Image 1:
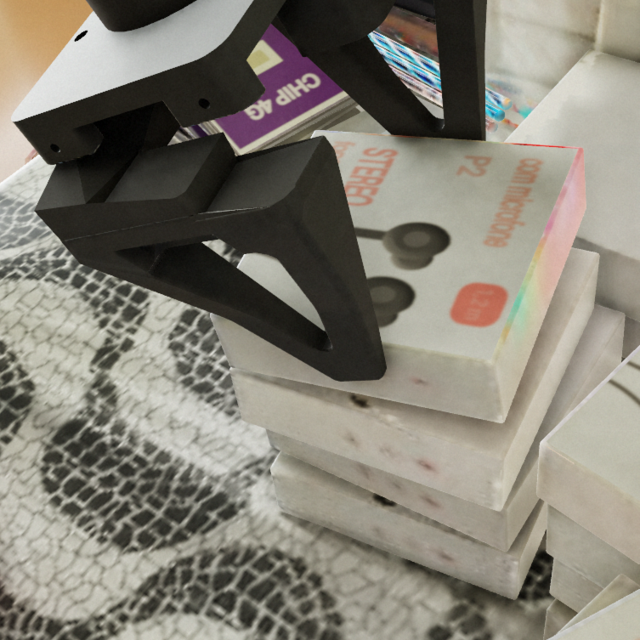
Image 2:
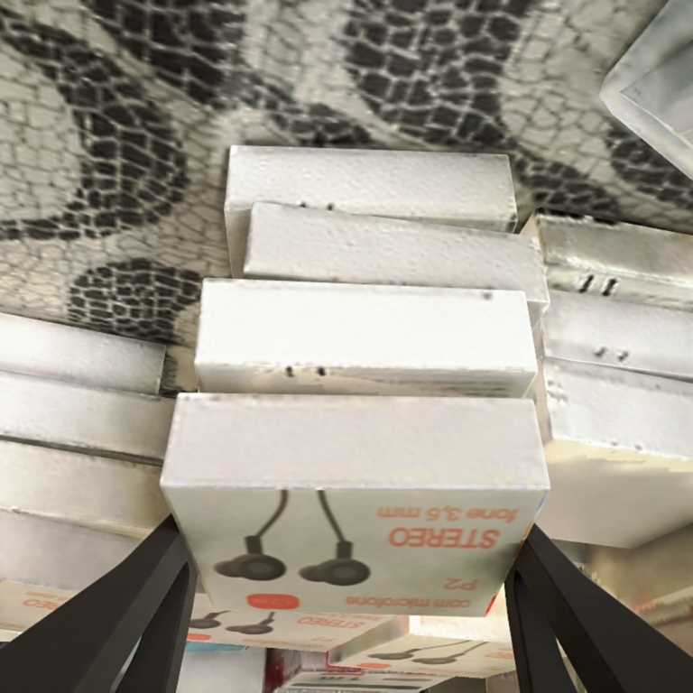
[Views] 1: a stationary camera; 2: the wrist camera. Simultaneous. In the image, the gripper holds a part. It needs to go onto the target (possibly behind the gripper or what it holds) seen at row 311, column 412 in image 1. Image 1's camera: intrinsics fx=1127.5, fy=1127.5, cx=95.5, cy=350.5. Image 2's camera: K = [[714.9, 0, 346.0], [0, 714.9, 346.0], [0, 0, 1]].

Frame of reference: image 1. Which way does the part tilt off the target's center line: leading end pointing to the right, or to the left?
right
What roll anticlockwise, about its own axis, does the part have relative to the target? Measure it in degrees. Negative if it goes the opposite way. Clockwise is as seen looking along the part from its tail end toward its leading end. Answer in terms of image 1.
+3.3
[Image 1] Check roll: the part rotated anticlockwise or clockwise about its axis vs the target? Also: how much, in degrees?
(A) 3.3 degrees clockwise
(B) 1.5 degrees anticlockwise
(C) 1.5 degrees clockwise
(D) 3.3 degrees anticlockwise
D
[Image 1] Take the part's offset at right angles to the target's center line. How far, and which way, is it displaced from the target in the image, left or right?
1 mm left
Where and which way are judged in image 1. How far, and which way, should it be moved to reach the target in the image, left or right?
1 mm right
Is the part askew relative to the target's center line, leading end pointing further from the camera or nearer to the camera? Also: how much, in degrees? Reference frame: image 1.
nearer, 1.1 degrees
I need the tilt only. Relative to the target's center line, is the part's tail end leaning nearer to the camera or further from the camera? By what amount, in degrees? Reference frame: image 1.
further, 1.1 degrees
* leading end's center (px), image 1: (406, 290)
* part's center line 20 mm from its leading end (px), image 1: (394, 237)
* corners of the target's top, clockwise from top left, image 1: (340, 196), (598, 251), (502, 456), (229, 369)
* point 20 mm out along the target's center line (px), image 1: (409, 261)
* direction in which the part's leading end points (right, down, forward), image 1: [0.34, 0.64, 0.69]
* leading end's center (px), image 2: (352, 477)
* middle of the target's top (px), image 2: (354, 445)
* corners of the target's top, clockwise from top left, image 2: (192, 363), (537, 375), (466, 502), (223, 496)
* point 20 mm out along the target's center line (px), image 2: (354, 521)
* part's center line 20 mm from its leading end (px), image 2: (350, 554)
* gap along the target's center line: 9 mm
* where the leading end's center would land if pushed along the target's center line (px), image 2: (352, 443)
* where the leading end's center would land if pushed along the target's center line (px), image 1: (407, 312)
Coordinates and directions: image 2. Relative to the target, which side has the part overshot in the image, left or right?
Left
